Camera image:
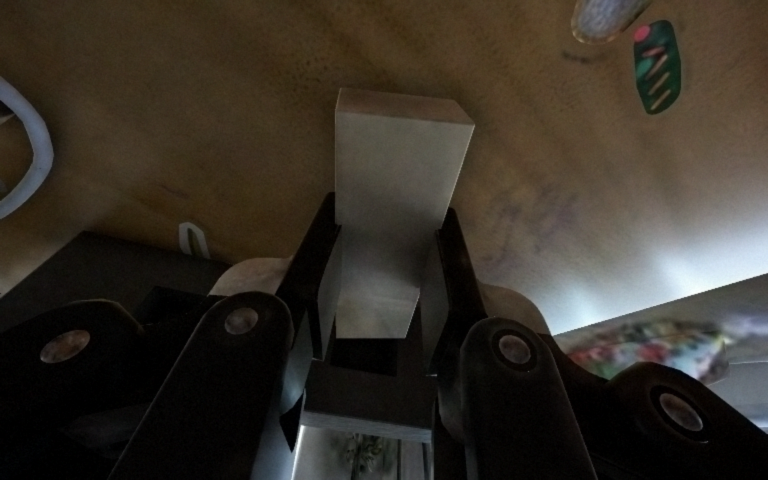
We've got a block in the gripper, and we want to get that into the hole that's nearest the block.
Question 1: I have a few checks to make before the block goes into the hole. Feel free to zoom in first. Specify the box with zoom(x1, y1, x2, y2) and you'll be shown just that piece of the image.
zoom(230, 50, 600, 420)
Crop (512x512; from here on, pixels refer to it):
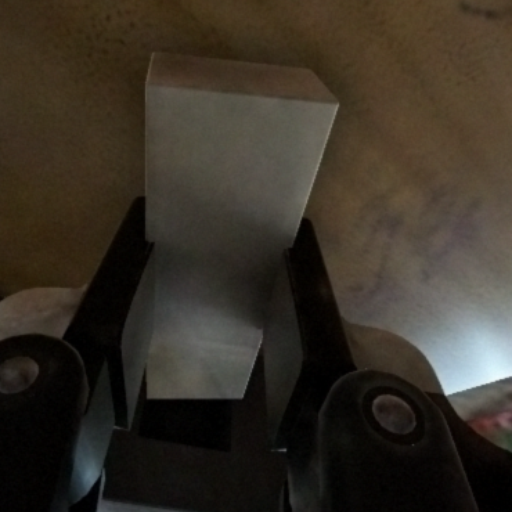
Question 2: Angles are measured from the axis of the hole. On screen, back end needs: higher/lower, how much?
Lower, 5°
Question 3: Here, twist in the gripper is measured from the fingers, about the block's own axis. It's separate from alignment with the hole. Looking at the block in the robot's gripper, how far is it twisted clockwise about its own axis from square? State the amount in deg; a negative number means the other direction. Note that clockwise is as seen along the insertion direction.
-8
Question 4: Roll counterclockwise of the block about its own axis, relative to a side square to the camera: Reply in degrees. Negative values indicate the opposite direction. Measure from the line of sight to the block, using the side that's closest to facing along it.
+9
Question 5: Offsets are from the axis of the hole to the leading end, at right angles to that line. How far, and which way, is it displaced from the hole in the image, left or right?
3.2 mm left
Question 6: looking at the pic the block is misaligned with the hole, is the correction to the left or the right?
to the right
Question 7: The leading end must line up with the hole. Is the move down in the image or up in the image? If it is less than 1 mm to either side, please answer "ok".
down
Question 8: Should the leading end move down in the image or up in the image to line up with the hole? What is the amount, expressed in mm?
down, 3.7 mm
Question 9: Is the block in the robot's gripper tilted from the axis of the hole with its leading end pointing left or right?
right
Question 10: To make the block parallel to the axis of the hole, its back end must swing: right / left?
right
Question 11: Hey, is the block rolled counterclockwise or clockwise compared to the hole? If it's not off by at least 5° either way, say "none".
counterclockwise
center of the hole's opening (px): [188, 414]
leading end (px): [194, 374]
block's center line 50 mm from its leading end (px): [217, 221]
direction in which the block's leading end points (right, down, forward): [-0.11, 0.74, 0.66]
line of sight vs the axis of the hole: 25°
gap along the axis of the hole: 17.7 mm
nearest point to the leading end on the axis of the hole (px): [205, 389]
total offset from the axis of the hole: 4.9 mm
